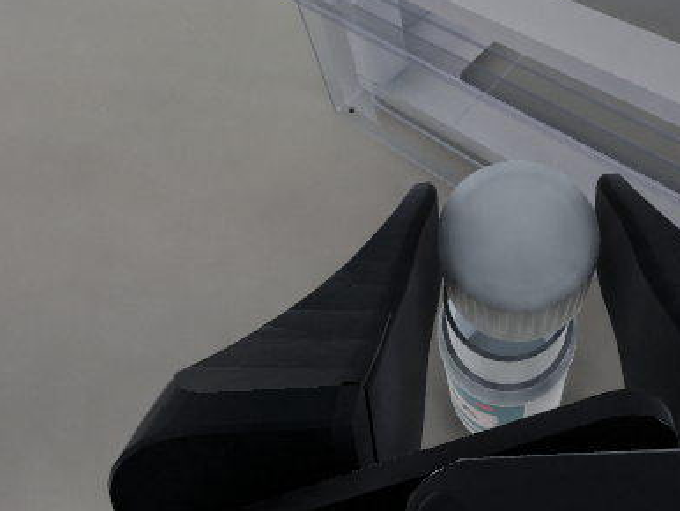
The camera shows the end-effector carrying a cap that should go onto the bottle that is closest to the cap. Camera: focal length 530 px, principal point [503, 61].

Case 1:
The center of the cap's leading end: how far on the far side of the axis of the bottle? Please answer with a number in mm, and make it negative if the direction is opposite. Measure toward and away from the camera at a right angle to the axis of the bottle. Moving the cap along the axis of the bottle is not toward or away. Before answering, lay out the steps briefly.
Leading end at [516, 263], bottle at [508, 290]
Gap along the axis ≈ 2.4 mm
Pushed straight on, it lands at [516, 267]
Its miss has a component of 23.3 px away from the camera
Scale that way ≈ 4.11 px/mm
Offset = 23.3 / 4.11 = 5.7 mm
So: 5.7
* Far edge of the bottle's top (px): [510, 230]
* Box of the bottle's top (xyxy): [442, 230, 573, 362]
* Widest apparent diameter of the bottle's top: 132 px
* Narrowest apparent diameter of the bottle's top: 129 px
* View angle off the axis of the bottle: 23°
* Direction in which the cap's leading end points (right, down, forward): [0.00, 0.71, 0.70]
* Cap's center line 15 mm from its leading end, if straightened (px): [518, 232]
